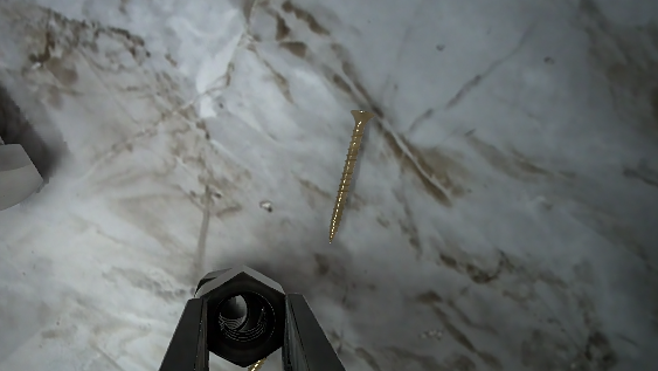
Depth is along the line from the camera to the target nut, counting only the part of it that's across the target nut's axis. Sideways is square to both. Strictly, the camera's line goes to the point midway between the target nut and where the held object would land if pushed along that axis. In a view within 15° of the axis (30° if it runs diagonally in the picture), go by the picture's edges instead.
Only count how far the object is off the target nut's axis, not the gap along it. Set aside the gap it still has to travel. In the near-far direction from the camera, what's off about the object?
It's too near the camera.

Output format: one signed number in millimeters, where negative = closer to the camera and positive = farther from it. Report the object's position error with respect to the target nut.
-7

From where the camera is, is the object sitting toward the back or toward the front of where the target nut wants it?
front

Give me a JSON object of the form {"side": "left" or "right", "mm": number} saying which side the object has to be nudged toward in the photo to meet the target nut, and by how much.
{"side": "left", "mm": 4}

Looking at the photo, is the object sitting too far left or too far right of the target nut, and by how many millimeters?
Too far right, 4 mm

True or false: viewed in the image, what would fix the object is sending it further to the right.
False

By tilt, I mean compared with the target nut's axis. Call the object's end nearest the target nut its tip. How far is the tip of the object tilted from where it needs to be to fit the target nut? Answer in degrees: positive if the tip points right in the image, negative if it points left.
-9°

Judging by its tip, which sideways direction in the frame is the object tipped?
Left
